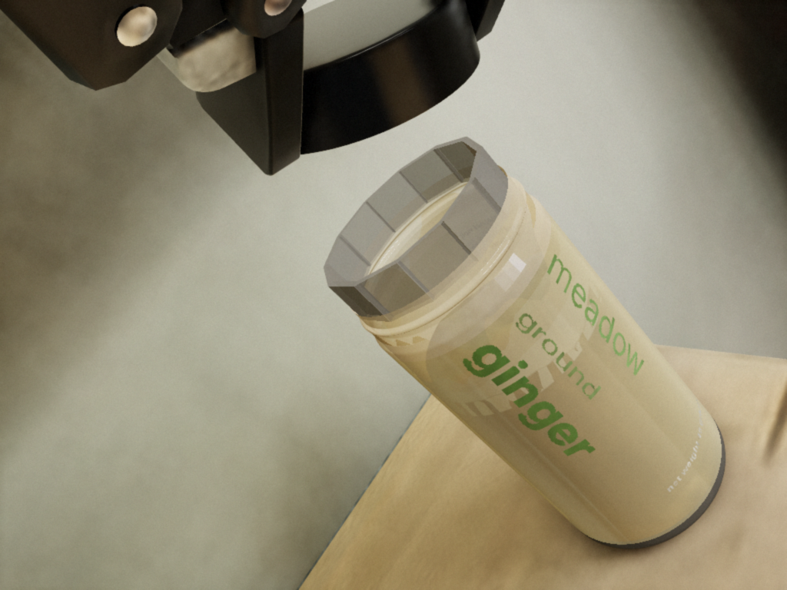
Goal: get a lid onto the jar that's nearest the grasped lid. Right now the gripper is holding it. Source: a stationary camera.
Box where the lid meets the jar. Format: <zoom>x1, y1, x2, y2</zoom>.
<zoom>190, 0, 590, 400</zoom>
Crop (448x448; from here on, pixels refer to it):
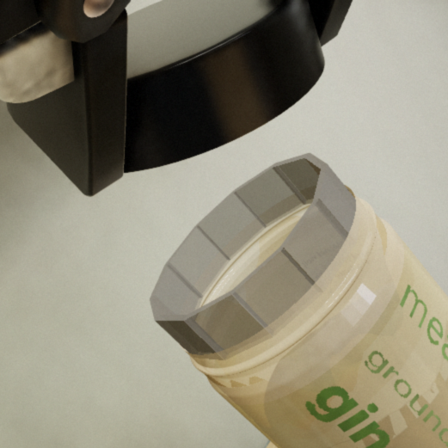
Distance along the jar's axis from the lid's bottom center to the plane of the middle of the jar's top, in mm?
20.8 mm
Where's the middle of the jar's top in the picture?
(233, 235)
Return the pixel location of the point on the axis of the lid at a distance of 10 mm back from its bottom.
(174, 51)
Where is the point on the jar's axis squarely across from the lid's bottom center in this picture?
(156, 152)
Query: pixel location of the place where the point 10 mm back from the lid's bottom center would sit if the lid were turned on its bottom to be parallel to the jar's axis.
(156, 61)
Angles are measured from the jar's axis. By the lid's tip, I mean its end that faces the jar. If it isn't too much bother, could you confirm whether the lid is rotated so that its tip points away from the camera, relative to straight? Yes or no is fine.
Yes
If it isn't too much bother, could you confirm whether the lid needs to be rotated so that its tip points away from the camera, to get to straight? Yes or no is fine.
No
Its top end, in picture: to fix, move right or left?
left
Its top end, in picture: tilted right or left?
right
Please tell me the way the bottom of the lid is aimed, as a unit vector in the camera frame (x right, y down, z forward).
[0.33, 0.76, 0.56]
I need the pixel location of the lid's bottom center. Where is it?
(194, 104)
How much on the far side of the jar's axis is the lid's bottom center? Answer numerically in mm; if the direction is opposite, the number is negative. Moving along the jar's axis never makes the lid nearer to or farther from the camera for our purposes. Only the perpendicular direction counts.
7.5
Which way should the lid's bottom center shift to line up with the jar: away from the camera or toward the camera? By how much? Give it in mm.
7.5 mm toward
